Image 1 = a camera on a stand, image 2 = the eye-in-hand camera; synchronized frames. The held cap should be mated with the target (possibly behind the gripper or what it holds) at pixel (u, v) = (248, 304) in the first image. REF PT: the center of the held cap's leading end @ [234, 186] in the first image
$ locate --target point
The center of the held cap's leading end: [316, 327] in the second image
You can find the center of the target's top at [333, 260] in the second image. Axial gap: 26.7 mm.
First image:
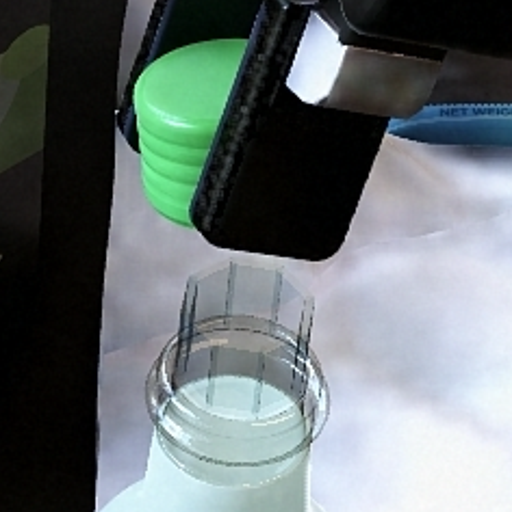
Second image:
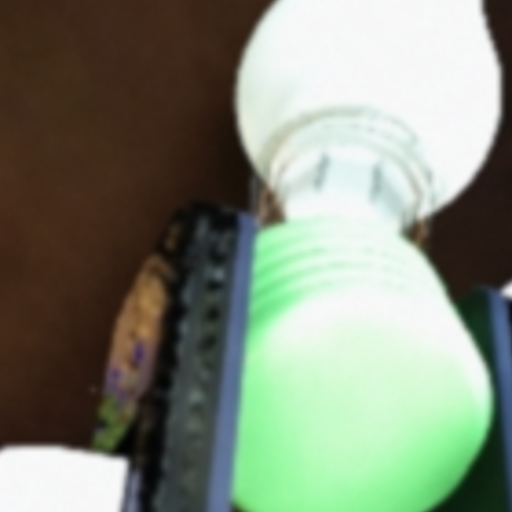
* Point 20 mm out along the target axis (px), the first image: [259, 207]
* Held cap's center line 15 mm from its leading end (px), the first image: [224, 95]
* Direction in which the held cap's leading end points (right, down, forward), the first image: [0.05, 0.81, 0.59]
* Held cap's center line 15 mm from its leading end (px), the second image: [344, 414]
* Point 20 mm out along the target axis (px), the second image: [316, 339]
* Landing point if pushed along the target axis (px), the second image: [339, 222]
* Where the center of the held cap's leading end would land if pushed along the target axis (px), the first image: [220, 318]
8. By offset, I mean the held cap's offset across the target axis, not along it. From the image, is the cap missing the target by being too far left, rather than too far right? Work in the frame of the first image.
Yes
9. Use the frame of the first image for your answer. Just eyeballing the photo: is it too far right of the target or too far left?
It's too far left.
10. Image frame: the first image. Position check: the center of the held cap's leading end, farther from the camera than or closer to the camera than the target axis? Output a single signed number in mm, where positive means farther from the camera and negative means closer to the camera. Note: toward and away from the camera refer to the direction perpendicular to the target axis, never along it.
-3.5
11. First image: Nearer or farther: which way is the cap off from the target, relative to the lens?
Nearer
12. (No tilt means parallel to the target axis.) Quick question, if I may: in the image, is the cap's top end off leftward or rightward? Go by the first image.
It is off 10° leftward.
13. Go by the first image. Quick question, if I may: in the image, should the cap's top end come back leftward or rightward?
It should come back 10° rightward.
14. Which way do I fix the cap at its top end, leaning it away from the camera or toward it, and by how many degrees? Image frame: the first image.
Toward the camera, 11°
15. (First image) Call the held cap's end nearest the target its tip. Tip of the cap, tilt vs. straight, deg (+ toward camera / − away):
11°
